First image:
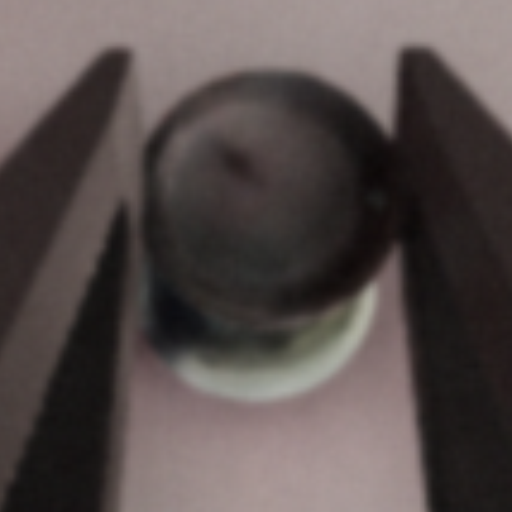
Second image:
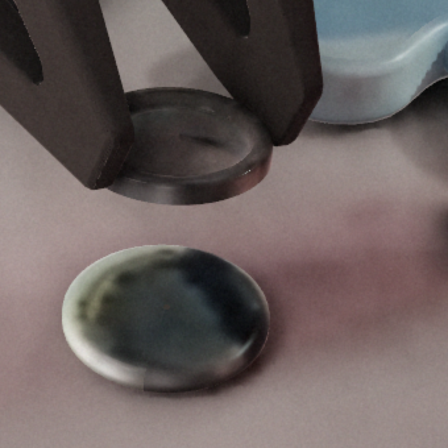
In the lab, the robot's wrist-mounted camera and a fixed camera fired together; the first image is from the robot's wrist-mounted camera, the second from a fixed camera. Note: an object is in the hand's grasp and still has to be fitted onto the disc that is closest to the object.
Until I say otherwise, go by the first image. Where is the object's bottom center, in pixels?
[269, 199]
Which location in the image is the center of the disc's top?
[254, 280]
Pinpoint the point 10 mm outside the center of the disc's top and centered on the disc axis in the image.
[258, 256]
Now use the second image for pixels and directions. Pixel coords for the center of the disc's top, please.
[166, 306]
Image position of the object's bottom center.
[174, 153]
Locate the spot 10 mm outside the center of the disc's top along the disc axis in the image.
[168, 254]
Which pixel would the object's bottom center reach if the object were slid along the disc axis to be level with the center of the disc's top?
[167, 308]
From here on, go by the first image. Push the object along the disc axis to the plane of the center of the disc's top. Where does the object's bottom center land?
[254, 276]
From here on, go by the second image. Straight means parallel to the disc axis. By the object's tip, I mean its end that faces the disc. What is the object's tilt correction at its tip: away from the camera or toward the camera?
The tip needs 8° away from the camera.
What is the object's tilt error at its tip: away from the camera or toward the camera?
The tip is off by 8° toward the camera.
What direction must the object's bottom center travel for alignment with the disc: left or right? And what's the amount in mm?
0 mm
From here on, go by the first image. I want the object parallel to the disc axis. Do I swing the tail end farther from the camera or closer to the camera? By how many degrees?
8 degrees farther
